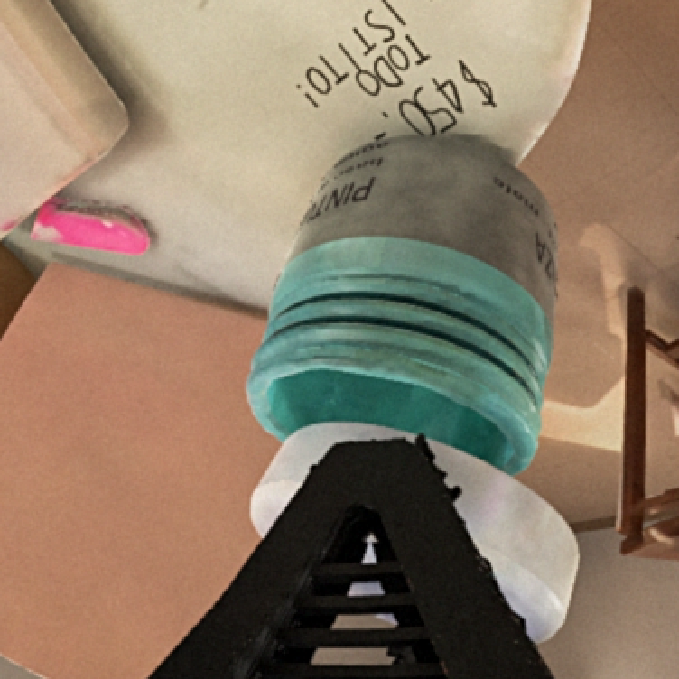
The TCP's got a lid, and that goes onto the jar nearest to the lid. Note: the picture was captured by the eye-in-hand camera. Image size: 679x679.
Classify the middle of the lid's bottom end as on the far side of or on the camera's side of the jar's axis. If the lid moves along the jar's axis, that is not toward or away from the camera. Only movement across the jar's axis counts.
Far side

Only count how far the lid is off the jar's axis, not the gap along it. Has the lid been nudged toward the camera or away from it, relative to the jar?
Away from it

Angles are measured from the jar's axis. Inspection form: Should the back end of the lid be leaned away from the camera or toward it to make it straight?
The back end should be leaned 10° away from the camera.

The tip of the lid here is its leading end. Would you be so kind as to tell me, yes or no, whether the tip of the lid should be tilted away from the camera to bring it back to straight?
No

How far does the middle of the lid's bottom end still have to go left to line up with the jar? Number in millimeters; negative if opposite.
11

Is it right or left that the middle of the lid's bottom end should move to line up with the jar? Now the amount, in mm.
11 mm left

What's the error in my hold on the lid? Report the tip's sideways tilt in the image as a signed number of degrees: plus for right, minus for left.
12°

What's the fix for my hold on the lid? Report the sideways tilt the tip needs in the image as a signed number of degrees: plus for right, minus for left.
-12°

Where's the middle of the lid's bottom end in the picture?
(422, 523)

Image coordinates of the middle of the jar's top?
(386, 441)

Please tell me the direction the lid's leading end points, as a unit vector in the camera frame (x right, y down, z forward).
[0.30, -0.66, 0.69]

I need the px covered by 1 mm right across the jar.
4.4

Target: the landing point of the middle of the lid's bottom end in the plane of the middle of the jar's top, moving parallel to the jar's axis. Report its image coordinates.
(434, 454)

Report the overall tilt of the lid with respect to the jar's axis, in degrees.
15
